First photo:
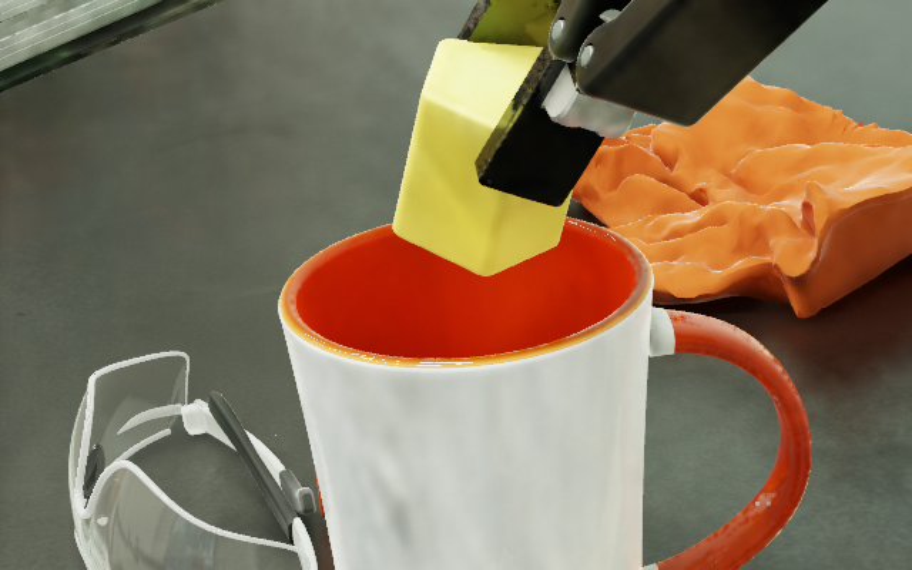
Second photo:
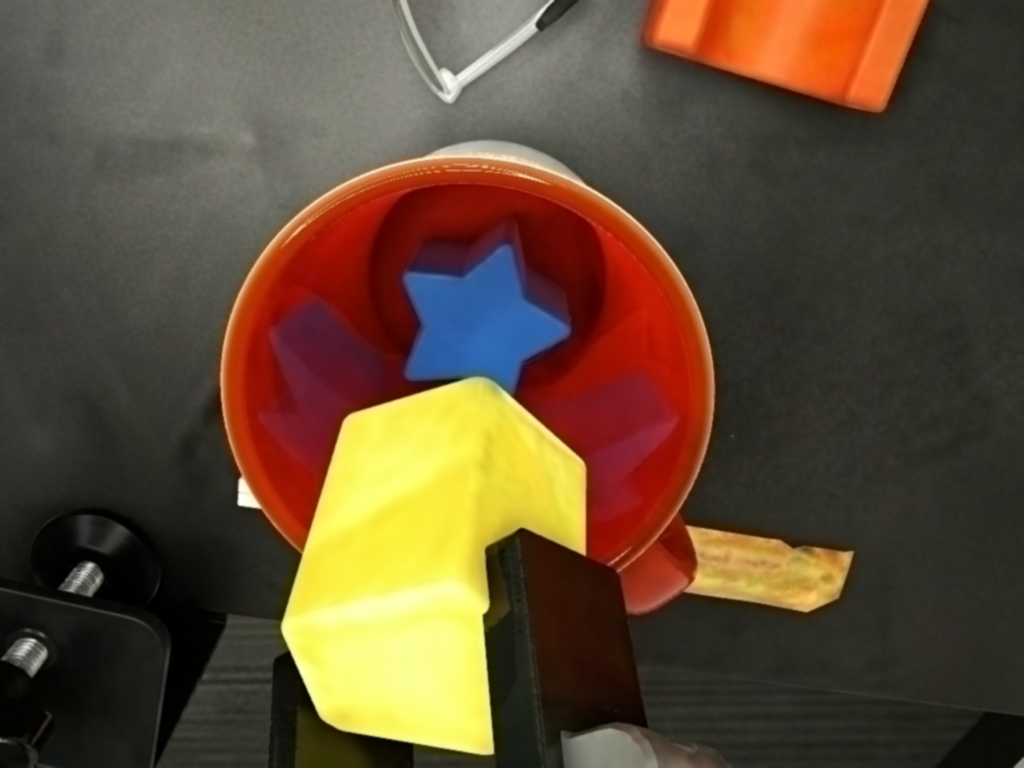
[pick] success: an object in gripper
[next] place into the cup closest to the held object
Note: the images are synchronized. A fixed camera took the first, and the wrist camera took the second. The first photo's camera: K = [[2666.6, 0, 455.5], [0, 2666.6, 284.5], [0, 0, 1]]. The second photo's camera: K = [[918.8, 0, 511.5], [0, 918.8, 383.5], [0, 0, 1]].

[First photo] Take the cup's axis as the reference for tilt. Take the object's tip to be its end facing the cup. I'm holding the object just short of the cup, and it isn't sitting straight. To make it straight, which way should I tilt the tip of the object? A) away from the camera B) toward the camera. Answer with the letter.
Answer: B
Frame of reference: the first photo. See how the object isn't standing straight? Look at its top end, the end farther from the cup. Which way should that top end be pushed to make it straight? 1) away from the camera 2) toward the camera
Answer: 1
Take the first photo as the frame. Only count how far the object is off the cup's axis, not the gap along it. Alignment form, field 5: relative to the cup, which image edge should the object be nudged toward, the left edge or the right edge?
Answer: Left edge
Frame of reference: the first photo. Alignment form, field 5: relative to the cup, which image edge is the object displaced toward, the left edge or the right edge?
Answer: Right edge
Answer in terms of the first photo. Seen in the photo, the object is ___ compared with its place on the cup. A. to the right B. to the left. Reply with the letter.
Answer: A
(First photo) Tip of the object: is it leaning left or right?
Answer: Left.
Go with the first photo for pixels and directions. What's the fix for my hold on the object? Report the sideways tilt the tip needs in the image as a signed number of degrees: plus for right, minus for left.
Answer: 15°
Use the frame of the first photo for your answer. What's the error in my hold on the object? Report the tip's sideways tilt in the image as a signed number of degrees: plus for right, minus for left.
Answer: -15°
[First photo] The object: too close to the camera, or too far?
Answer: Too close
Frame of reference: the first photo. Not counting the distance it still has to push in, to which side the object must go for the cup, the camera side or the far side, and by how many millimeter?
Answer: To the far side, 2 mm.
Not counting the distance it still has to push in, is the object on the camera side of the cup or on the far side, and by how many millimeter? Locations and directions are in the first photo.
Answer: On the camera side, 2 mm.
